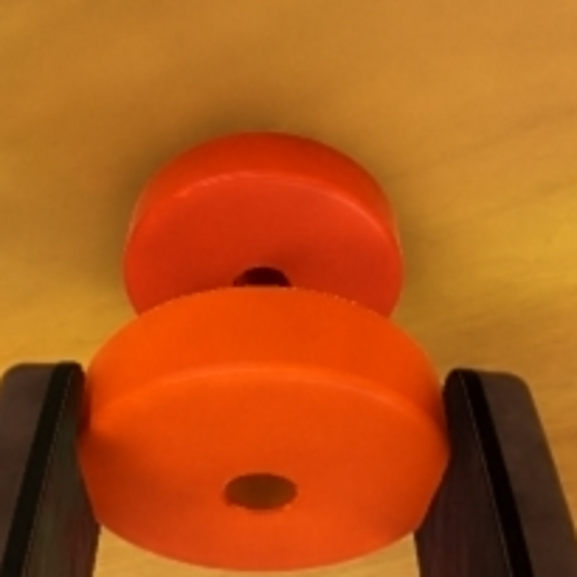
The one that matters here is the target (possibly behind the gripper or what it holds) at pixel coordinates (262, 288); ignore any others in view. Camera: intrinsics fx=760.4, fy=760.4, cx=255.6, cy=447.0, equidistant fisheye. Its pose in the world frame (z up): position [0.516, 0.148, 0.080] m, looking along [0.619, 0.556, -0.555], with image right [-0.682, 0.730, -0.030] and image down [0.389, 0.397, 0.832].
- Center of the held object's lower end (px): [261, 412]
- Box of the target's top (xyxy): [121, 174, 403, 377]
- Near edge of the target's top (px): [266, 172]
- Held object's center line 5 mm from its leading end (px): [260, 453]
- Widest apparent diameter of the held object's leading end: 360 px
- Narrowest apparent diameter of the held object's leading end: 221 px
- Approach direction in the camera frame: [0.03, -0.83, 0.55]
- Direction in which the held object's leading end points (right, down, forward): [0.01, -0.83, 0.56]
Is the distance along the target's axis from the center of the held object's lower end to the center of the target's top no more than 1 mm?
No
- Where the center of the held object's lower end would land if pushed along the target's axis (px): [266, 249]
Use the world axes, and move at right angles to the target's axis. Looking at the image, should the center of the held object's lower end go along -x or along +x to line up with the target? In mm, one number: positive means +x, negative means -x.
5
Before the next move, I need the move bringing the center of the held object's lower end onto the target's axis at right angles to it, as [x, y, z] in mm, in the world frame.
[5.2, 4.3, 0.0]
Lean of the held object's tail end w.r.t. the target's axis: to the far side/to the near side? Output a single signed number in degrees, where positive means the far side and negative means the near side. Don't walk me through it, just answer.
-0.5
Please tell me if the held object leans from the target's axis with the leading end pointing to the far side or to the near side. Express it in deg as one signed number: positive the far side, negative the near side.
0.5
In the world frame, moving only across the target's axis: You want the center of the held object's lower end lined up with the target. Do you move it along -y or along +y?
+y
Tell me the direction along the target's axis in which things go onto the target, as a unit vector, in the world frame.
[0.00, 0.00, -1.00]
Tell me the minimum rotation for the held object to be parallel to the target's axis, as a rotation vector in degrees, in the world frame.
[1, 1, 0]
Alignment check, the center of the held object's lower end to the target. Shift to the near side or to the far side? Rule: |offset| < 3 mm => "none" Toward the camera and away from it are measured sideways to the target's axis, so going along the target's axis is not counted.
Far side
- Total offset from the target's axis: 7 mm
